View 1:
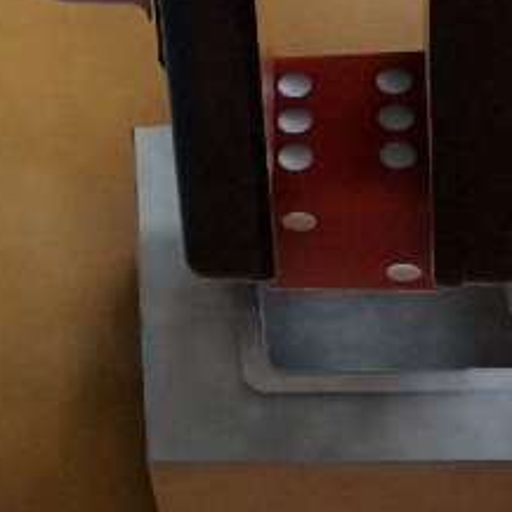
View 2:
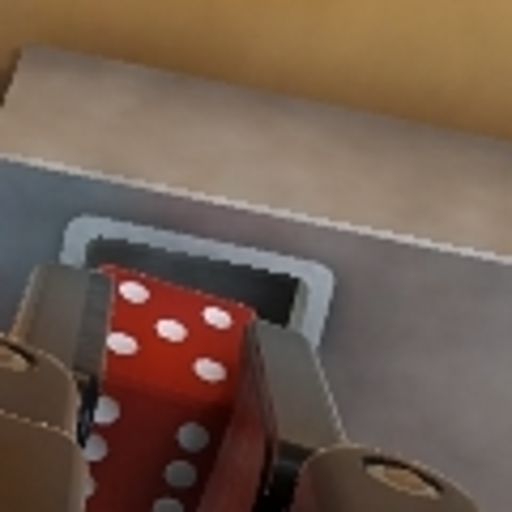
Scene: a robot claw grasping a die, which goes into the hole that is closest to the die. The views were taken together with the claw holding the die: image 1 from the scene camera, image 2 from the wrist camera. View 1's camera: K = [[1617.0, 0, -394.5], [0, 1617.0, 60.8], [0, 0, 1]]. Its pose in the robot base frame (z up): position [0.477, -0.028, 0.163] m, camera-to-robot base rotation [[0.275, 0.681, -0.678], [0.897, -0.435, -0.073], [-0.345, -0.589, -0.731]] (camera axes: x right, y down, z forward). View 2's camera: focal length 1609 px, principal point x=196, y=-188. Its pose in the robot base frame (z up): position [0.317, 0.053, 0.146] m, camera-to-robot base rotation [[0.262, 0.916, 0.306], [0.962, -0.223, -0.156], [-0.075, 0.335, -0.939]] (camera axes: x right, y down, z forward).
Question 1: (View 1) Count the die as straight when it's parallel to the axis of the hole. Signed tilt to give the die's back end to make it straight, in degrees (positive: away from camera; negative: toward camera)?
-3°

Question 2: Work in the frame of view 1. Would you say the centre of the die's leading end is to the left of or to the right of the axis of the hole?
left

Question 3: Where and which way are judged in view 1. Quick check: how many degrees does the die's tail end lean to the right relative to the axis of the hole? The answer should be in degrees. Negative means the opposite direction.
-2

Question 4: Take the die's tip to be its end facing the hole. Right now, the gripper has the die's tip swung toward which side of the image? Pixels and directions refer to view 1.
Right

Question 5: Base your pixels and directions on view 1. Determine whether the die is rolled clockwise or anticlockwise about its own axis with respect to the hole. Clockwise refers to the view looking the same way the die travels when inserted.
clockwise

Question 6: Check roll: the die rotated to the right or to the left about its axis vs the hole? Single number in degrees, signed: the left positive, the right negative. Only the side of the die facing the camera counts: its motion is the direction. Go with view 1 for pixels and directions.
5

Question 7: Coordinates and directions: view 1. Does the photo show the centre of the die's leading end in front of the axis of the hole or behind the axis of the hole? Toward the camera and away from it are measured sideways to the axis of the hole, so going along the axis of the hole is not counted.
behind

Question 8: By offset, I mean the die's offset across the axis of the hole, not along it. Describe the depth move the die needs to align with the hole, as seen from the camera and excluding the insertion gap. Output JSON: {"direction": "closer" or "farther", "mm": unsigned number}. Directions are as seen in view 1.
{"direction": "closer", "mm": 2}
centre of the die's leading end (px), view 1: x=353, y=222
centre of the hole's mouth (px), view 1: x=382, y=262
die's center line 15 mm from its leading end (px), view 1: x=345, y=121
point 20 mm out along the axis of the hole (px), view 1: x=383, y=139
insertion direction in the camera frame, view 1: [0.34, 0.59, 0.73]
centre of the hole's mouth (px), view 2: x=178, y=349
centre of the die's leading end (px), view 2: x=157, y=350
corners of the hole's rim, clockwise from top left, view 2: x=86, y=232, x=313, y=279, x=267, y=461, x=50, y=416
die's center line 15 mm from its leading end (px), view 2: x=136, y=458
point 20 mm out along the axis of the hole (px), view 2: x=158, y=507
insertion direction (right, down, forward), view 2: [0.08, -0.33, 0.94]
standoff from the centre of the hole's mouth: 3 mm
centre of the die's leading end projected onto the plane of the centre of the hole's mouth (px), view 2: x=161, y=326
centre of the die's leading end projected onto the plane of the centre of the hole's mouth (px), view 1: x=353, y=242

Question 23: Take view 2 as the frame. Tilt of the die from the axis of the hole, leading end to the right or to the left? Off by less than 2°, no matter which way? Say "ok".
ok
